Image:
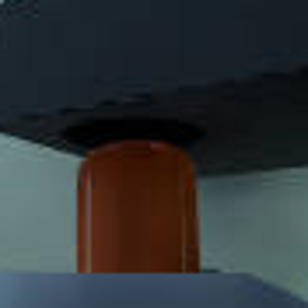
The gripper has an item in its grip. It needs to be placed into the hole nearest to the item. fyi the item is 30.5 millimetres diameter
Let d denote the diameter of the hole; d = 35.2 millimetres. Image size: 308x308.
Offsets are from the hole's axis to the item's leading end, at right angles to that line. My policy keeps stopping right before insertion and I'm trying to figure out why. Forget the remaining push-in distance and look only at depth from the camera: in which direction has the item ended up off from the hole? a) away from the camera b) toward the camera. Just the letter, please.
a
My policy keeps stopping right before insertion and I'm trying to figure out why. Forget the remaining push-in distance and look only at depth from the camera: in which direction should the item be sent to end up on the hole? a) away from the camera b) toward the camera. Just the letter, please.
b
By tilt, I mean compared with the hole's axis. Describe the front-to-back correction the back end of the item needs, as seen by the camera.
Leaning away from the camera
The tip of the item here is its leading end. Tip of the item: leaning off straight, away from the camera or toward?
Away
